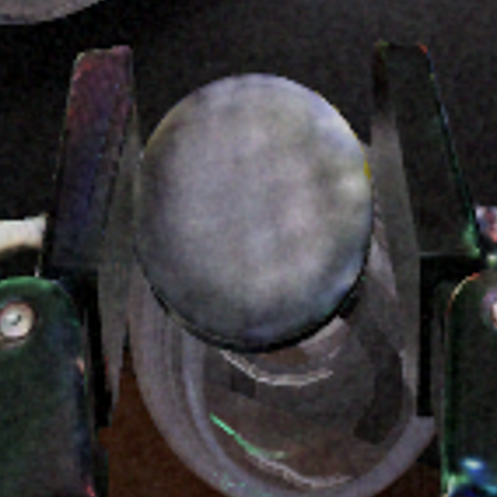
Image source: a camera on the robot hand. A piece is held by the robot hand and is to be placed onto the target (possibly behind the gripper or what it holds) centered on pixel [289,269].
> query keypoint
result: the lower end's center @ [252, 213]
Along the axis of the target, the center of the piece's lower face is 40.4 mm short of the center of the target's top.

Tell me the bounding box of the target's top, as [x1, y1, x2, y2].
[177, 149, 403, 405]

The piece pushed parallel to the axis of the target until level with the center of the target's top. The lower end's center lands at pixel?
[270, 270]

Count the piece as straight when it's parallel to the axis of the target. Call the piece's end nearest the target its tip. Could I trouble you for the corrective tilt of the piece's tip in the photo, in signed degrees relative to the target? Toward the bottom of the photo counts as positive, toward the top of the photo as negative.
+8°

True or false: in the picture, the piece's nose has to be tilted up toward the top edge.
False

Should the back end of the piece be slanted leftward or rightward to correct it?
It should be slanted leftward.

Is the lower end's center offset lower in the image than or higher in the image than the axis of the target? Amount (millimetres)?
0.1 mm lower
